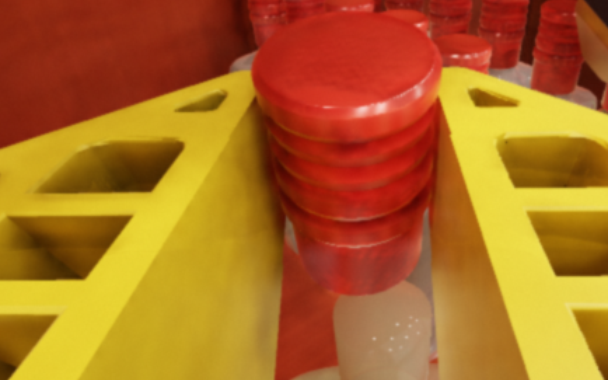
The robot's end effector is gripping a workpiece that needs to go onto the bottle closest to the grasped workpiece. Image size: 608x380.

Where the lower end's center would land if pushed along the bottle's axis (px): (363, 303)

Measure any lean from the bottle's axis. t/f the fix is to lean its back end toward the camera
false

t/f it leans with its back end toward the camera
true
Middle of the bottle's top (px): (382, 312)
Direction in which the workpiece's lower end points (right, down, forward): [0.02, 0.67, 0.74]

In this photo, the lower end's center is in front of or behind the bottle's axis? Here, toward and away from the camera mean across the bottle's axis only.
Behind

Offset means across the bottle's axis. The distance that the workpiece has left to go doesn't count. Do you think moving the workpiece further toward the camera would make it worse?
No
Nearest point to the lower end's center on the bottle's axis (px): (380, 254)
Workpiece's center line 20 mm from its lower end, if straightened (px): (354, 144)
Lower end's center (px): (360, 245)
